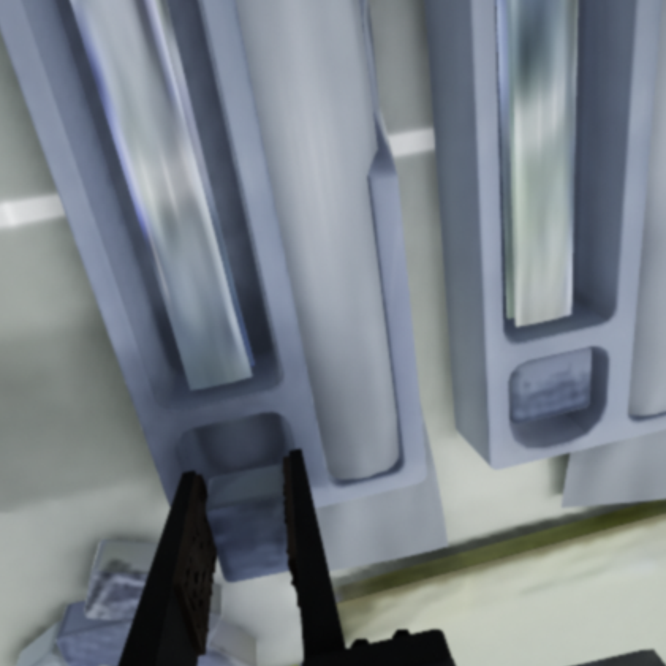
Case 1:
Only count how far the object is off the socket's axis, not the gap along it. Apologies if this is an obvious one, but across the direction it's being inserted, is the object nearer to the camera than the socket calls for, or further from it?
further
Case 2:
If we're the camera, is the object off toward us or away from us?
away from us
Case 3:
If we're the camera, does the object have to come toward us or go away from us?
toward us
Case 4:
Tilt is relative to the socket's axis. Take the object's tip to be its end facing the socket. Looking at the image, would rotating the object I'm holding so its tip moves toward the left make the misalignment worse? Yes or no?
No
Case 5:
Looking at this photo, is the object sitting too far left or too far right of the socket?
It's sitting too far right.
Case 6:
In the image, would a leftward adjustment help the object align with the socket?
Yes
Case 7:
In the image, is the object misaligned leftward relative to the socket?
No
